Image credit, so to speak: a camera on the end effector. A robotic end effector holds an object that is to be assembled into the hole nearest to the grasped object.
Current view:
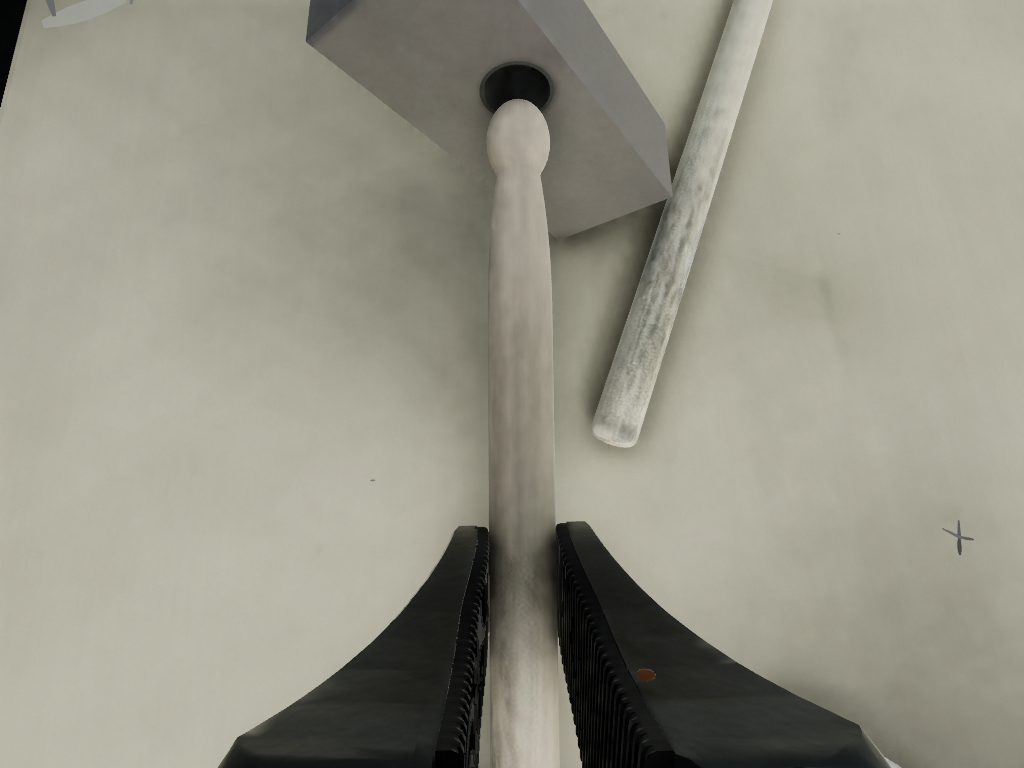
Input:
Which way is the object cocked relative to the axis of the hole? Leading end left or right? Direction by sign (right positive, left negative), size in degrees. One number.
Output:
+0.6
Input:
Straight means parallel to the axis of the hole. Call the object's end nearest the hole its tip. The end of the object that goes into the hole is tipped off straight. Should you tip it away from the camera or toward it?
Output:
away
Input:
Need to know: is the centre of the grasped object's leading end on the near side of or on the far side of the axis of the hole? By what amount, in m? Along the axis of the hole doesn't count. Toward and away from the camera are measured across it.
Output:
Far side, 0.0004 m
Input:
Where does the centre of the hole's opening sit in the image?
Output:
(516, 92)
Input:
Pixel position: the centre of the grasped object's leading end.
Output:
(517, 103)
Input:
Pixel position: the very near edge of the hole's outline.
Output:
(516, 64)
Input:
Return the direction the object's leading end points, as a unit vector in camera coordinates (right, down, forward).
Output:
[-0.01, -1.00, 0.09]
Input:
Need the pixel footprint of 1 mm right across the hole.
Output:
4.3
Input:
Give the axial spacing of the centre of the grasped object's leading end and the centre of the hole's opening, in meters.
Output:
0.0027 m
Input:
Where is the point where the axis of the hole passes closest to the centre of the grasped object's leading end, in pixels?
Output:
(516, 101)
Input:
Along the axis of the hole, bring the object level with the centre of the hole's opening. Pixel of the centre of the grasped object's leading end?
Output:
(517, 93)
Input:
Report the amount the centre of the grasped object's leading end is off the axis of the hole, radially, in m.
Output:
0.0005 m
